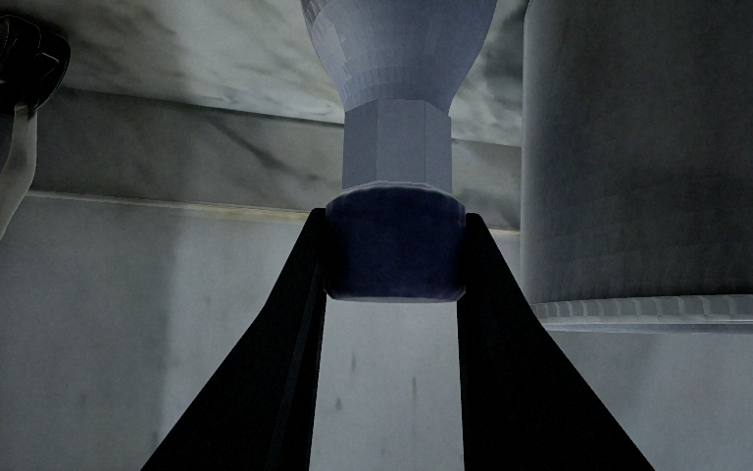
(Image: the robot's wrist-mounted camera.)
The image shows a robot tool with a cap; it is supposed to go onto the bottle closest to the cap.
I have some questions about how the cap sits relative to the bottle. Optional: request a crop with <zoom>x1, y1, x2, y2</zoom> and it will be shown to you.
<zoom>290, 150, 520, 380</zoom>
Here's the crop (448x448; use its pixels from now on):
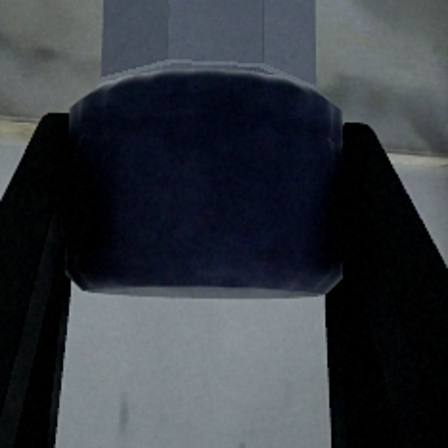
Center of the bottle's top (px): x=204, y=94
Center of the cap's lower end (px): x=205, y=103
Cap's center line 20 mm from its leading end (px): x=203, y=260
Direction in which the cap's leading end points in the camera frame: [0.02, -0.98, 0.19]
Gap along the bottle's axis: 2.5 mm
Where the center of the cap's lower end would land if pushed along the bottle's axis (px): x=205, y=85
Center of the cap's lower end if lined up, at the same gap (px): x=204, y=112
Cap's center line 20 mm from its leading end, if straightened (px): x=202, y=260
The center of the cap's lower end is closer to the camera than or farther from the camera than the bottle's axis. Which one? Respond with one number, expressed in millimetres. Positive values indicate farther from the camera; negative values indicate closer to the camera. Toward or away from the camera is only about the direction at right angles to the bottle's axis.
-4.3
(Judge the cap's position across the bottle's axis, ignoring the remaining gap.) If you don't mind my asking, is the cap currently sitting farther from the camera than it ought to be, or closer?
closer
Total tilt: 1.3°
